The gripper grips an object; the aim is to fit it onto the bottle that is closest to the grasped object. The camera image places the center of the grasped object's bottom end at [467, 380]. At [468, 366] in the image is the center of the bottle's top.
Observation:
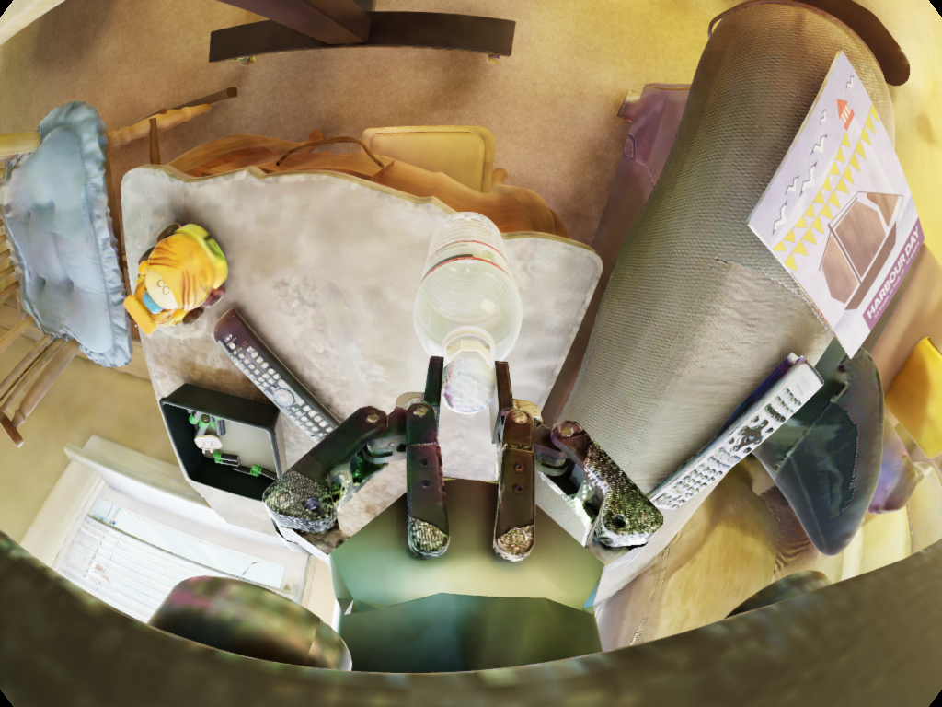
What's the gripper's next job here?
Move the object 5.9 mm to the near side. Then slide it straight on.
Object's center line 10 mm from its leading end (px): [467, 393]
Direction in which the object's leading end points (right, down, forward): [-0.01, -0.55, 0.84]
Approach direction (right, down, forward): [-0.01, -0.56, 0.83]
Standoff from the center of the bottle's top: 3.5 mm
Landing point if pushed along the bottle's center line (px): [467, 376]
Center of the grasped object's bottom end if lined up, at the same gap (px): [468, 370]
